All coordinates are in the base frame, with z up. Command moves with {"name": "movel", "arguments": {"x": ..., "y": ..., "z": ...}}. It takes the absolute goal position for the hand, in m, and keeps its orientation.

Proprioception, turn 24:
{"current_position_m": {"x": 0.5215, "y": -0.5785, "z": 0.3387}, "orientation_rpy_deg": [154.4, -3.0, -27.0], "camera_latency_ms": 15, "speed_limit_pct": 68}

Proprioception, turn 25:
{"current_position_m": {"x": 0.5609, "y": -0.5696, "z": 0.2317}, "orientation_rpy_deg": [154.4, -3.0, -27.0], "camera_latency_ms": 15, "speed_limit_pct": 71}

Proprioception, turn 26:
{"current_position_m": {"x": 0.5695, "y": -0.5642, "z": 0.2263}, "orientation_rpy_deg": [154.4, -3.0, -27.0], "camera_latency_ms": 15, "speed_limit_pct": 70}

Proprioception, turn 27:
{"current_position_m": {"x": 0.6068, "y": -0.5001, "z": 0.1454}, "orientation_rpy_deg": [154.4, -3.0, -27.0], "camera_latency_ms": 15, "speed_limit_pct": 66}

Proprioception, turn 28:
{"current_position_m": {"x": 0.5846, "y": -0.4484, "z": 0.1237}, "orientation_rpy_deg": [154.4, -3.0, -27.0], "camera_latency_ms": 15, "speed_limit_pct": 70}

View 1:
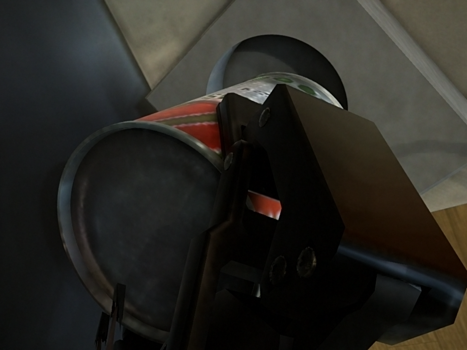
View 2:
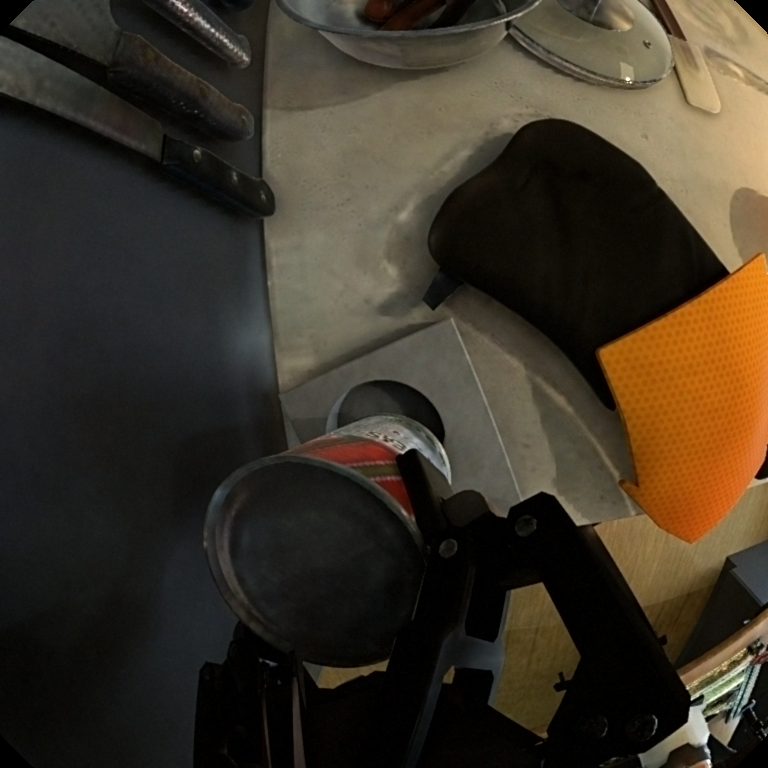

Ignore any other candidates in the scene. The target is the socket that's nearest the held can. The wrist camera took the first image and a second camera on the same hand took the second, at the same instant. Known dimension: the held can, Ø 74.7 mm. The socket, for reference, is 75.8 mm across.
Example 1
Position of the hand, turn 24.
{"x": 0.5215, "y": -0.5785, "z": 0.3387}
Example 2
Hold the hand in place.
{"name": "movel", "arguments": {"x": 0.5846, "y": -0.4484, "z": 0.1237}}
